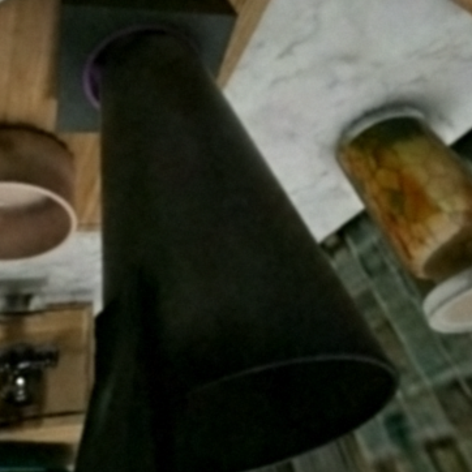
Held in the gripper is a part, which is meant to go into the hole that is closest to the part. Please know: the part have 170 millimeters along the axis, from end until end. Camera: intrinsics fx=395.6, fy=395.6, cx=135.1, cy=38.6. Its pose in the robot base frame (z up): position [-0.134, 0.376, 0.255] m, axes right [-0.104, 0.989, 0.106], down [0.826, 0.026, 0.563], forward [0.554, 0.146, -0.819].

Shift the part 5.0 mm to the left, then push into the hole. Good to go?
Not yet. Tilt the part's rear end 3° to the left and 3° away from the viewer, pivoting on its leading end. Then make that move, and guide it straight in.
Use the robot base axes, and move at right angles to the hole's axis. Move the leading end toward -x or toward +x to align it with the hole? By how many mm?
1.0 mm +x
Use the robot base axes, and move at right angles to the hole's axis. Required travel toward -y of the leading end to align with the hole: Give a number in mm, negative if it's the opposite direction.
+5.0
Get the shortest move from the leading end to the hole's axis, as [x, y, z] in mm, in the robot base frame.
[1.0, -5.0, 0.0]
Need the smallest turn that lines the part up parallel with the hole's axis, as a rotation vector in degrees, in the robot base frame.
[2, 4, 0]
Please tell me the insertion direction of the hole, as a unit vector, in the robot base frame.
[0.00, 0.00, -1.00]
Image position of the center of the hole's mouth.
(143, 77)
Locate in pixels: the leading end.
(151, 80)
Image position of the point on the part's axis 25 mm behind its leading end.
(159, 105)
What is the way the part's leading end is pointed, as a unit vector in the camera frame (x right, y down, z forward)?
[-0.14, -0.51, 0.85]
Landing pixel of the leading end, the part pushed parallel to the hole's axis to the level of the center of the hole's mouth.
(150, 76)
